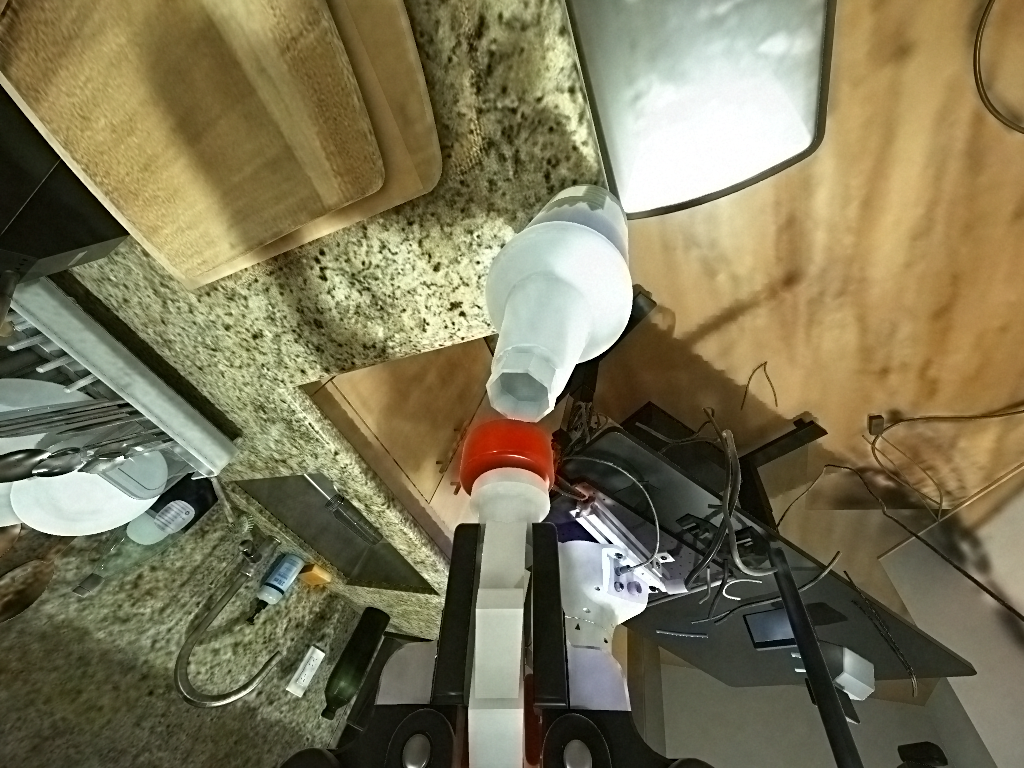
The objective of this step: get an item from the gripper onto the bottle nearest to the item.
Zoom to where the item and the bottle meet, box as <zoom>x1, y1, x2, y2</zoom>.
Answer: <zoom>190, 200, 690, 700</zoom>
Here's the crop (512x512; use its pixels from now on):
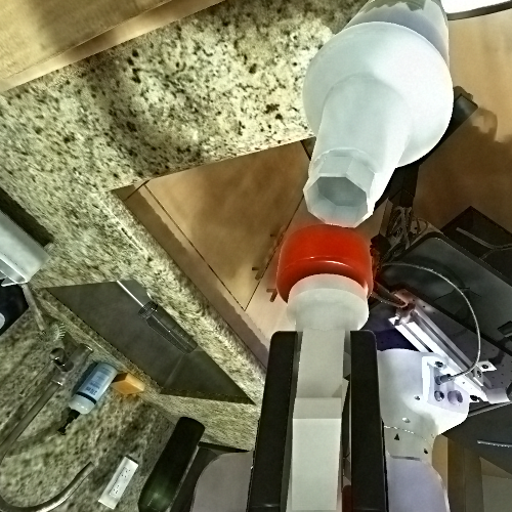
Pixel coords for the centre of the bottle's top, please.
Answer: [337, 201]
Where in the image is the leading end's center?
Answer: [325, 257]
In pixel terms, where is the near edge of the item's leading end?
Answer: [336, 225]
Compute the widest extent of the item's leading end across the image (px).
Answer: 90
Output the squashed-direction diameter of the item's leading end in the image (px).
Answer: 61
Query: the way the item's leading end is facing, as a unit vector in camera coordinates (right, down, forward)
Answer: [0.01, -0.60, 0.80]
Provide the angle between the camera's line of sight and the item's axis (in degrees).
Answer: 48
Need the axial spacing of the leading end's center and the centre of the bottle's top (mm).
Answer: 15.6
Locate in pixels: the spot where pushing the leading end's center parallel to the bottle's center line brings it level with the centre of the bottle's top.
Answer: [335, 228]
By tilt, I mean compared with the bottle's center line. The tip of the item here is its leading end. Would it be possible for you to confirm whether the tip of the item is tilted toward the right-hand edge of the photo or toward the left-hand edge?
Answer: It is tilted toward the left-hand edge.
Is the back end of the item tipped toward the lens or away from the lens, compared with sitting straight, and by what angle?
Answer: Toward the lens, 4°
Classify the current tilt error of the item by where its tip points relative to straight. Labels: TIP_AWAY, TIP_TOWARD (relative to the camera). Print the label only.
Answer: TIP_AWAY
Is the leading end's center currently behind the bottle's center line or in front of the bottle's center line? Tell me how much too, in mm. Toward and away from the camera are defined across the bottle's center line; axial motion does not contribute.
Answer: 13.8 mm behind
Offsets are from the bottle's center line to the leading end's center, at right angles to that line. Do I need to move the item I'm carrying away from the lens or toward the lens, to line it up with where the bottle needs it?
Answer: I need to move it toward the lens.
